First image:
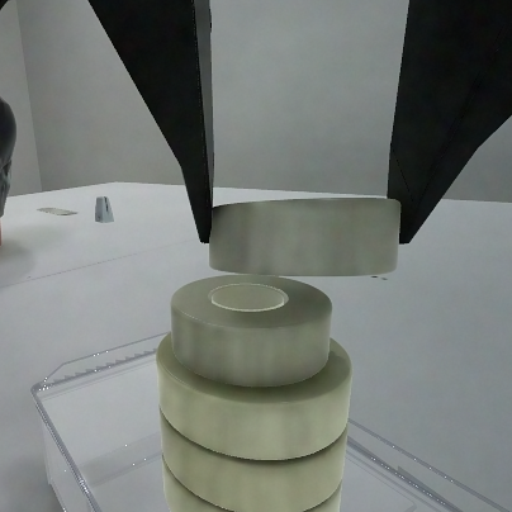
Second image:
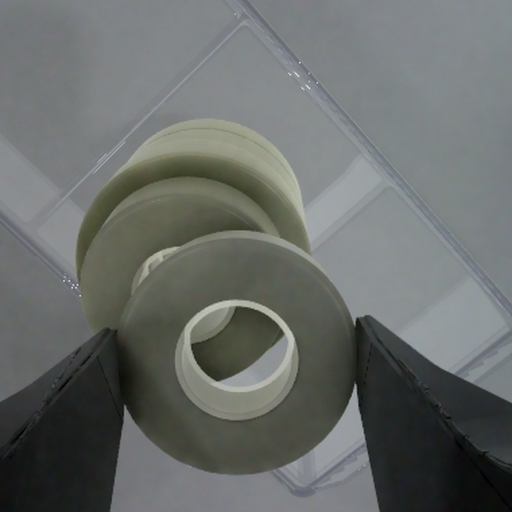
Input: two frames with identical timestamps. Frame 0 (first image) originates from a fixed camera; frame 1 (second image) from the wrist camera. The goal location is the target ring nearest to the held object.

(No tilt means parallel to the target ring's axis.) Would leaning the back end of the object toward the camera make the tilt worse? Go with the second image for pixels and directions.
Yes
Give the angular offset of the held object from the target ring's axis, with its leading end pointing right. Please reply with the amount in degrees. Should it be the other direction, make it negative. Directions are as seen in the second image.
2
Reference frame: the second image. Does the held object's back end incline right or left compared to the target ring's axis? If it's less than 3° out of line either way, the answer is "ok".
ok
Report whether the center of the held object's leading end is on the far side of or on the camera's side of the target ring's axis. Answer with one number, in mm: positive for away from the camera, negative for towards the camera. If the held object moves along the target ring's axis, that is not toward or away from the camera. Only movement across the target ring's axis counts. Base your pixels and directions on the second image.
3.3
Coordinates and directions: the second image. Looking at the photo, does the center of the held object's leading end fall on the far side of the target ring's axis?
Yes
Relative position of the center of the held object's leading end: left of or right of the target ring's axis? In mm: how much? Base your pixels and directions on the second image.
Right, 13.6 mm
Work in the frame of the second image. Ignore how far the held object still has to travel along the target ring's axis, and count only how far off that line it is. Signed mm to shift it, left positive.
13.6 mm
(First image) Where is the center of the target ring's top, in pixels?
(246,296)
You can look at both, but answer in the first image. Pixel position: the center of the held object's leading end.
(295,269)
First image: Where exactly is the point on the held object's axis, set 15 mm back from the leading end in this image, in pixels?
(297,215)
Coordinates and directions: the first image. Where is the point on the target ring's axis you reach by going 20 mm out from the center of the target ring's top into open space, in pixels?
(247,232)
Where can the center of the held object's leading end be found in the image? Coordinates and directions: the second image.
(239,338)
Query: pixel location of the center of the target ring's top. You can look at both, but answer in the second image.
(183,296)
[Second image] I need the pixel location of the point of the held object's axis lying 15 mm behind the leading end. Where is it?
(237,356)
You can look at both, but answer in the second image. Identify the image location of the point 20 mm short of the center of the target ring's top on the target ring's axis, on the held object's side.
(173,334)
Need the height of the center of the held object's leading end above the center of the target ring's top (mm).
10.5 mm
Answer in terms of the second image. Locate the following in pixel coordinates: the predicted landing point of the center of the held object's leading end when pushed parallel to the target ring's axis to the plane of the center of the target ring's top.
(240,318)
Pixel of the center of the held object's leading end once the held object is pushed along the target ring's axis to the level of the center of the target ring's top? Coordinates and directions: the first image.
(293,303)
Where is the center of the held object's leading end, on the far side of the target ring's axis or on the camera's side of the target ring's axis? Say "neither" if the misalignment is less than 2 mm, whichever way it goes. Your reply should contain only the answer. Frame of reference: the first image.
Camera's side
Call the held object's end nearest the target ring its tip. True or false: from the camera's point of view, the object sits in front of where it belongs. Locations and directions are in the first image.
True
